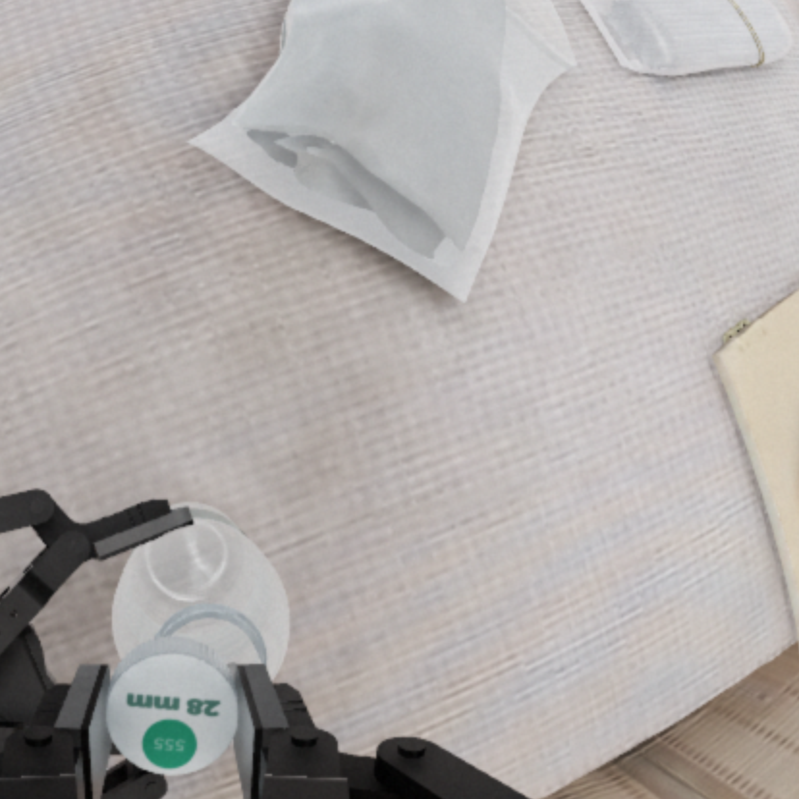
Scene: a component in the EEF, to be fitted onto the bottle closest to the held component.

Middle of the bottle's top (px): [211, 680]
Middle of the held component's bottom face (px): [172, 696]
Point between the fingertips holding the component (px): [171, 713]
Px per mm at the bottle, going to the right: 4.0
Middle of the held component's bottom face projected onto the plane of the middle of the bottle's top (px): [172, 691]
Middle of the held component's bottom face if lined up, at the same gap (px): [212, 686]
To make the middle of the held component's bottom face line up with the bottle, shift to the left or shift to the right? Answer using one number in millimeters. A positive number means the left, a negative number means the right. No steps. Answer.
-10.0
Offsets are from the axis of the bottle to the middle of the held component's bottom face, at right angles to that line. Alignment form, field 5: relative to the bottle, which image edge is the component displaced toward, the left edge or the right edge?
Left edge
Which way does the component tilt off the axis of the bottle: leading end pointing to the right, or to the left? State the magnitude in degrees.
0°
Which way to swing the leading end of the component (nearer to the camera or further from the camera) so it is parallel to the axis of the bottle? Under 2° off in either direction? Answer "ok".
ok
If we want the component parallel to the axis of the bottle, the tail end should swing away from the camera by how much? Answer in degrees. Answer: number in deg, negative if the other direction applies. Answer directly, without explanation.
0
